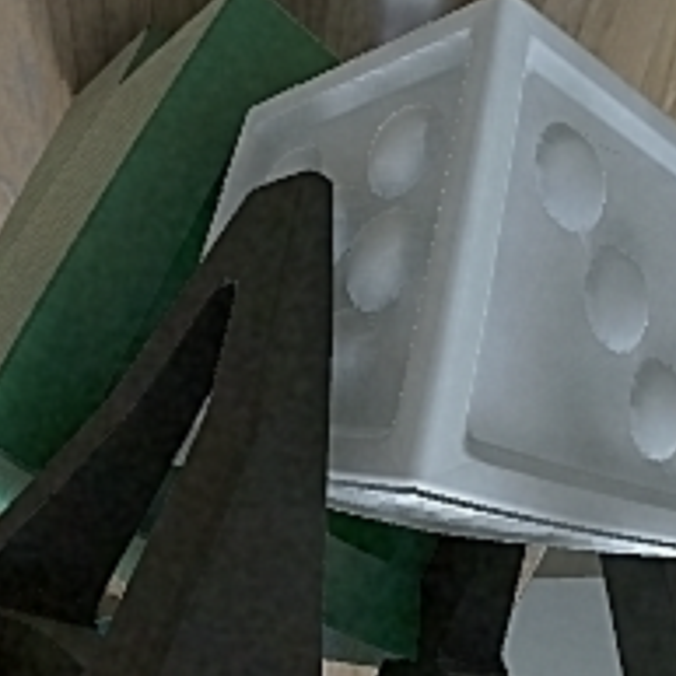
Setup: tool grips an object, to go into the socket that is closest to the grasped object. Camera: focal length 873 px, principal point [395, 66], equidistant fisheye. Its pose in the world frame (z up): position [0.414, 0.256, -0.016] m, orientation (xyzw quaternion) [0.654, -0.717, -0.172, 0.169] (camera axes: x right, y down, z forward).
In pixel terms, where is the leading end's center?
[340, 333]
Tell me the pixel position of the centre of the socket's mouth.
[316, 341]
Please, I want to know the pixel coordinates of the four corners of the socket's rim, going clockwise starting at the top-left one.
[250, 115], [470, 291], [390, 565], [100, 402]
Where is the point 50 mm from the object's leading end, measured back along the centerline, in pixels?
[608, 302]
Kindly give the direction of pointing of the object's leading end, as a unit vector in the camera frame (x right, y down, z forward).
[-0.65, 0.28, 0.71]
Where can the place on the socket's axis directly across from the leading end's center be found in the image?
[343, 333]
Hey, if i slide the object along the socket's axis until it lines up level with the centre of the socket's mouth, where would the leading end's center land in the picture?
[314, 340]
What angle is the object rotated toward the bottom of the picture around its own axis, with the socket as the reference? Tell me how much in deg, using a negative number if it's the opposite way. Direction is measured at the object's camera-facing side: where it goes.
13
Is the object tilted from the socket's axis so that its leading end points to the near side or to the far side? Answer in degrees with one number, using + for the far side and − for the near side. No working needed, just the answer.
4
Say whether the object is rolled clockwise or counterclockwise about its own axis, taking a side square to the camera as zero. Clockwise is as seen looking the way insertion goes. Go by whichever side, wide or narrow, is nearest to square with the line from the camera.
clockwise
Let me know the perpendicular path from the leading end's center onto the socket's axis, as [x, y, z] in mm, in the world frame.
[-0.4, -0.4, -0.1]
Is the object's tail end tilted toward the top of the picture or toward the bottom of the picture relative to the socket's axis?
down
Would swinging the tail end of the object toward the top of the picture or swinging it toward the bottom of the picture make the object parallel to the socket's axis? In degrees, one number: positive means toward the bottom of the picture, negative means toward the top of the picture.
-7
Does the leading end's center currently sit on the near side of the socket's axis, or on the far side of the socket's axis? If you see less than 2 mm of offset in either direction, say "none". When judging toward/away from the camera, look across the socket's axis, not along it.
none
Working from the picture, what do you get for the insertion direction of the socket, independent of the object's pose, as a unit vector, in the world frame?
[-0.59, 0.71, -0.38]
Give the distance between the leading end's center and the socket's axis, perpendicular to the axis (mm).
1 mm
